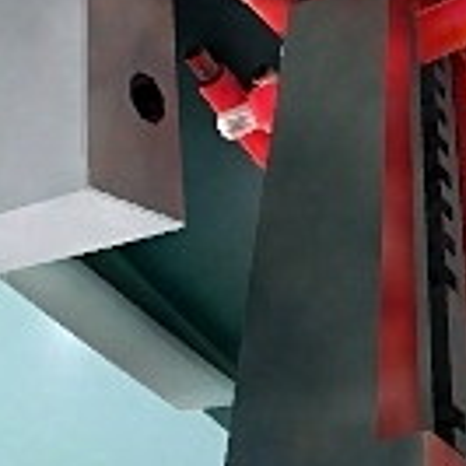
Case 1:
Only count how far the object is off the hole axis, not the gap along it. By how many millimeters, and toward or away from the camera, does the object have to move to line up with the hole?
4.7 mm away from the camera.

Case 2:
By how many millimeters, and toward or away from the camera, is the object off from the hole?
4.7 mm toward the camera.

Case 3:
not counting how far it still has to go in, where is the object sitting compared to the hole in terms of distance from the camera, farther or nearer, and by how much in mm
nearer, 4.7 mm

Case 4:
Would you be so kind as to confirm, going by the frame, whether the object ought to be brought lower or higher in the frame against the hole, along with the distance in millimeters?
Higher, 6.1 mm

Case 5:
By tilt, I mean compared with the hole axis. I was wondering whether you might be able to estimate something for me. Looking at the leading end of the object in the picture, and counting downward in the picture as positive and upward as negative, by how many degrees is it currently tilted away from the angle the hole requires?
+4°

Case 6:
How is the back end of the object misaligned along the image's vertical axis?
Tilted up

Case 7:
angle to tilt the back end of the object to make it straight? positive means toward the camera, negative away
+4°
